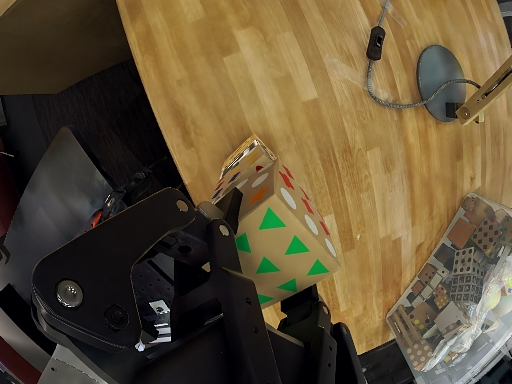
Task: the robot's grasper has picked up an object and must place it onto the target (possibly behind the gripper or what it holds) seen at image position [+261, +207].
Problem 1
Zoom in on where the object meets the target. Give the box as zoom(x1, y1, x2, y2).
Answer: zoom(150, 90, 380, 320)
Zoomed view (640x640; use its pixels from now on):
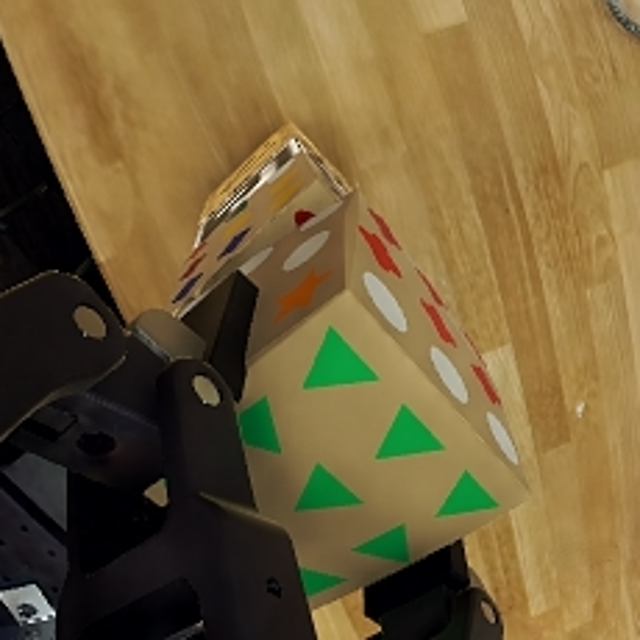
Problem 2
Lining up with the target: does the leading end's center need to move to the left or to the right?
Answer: left
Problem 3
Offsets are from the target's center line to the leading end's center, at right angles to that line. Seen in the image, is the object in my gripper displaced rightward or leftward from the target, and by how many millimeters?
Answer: Rightward, 4.3 mm
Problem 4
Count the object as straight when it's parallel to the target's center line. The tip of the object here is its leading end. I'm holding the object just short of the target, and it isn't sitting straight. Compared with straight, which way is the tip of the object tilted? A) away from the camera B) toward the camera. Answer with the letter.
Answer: B
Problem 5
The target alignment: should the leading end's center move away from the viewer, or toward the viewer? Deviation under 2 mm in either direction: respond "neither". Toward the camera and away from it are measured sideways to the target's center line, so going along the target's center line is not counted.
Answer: neither
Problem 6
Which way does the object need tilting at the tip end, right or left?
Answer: Left
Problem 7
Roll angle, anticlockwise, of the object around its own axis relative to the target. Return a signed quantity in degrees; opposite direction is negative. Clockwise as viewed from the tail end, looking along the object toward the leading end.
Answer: -5
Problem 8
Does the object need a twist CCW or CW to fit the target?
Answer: It needs a 5° twist CCW.
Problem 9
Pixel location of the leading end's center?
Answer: (330, 334)
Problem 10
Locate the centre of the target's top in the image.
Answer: (311, 327)
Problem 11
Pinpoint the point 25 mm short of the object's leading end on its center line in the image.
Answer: (329, 392)
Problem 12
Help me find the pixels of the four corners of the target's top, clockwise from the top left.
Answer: (158, 326), (317, 175), (458, 326), (305, 455)
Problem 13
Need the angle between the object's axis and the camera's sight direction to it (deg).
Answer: 30
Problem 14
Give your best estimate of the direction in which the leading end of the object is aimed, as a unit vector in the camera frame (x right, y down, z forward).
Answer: [0.06, -0.43, 0.90]
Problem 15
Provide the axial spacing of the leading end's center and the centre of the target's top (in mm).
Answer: 7.6
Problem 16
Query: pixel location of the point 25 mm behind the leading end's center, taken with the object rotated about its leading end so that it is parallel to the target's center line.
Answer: (343, 380)
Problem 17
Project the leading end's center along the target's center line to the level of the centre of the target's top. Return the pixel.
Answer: (327, 323)
